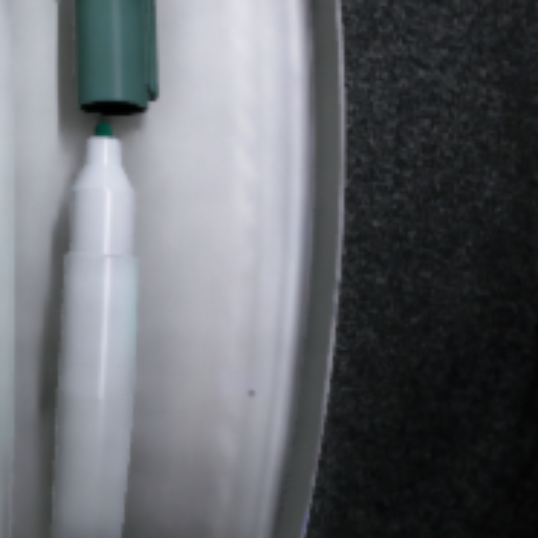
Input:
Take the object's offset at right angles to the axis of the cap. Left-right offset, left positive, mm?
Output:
1.9 mm
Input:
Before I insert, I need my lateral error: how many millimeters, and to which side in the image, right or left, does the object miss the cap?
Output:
1.9 mm, left
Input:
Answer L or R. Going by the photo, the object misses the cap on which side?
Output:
L
